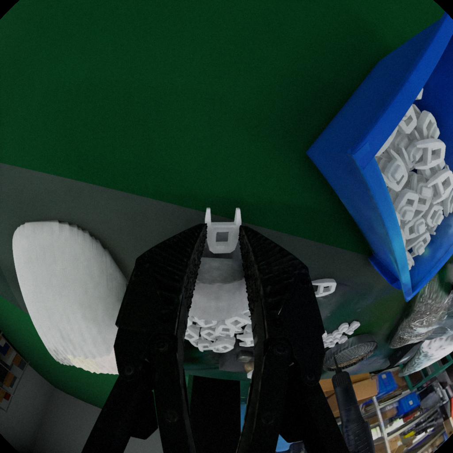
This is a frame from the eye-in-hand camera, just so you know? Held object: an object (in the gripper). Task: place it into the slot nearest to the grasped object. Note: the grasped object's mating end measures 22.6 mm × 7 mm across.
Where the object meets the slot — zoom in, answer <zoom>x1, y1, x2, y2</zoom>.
<zoom>160, 190, 260, 290</zoom>
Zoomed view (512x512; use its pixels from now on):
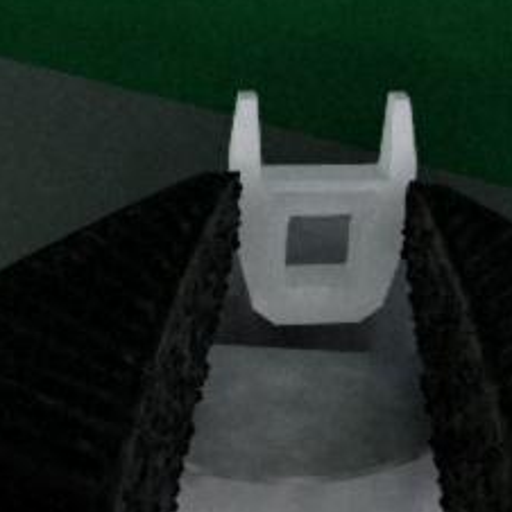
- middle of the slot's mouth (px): x=279, y=322
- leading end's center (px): x=314, y=313
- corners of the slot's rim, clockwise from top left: x=186, y=293, x=378, y=304, x=380, y=353, x=175, y=341
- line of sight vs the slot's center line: 54°
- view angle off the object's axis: 61°
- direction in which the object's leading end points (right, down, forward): [-0.06, 0.93, 0.37]
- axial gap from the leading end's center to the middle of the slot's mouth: 2.0 mm
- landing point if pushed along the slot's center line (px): x=313, y=325
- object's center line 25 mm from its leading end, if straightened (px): x=325, y=146

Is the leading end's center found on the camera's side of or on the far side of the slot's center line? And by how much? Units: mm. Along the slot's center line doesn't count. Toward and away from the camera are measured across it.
camera's side, 0.2 mm

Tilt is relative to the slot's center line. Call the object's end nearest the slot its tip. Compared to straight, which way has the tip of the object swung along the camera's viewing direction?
Toward the camera

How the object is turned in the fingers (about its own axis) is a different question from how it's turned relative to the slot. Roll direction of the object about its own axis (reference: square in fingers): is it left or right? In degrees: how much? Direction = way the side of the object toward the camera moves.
right, 9°

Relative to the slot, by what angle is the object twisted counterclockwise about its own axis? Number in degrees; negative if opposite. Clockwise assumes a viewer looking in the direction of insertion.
10

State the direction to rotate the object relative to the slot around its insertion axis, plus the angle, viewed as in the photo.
clockwise, 10°
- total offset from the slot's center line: 4.5 mm
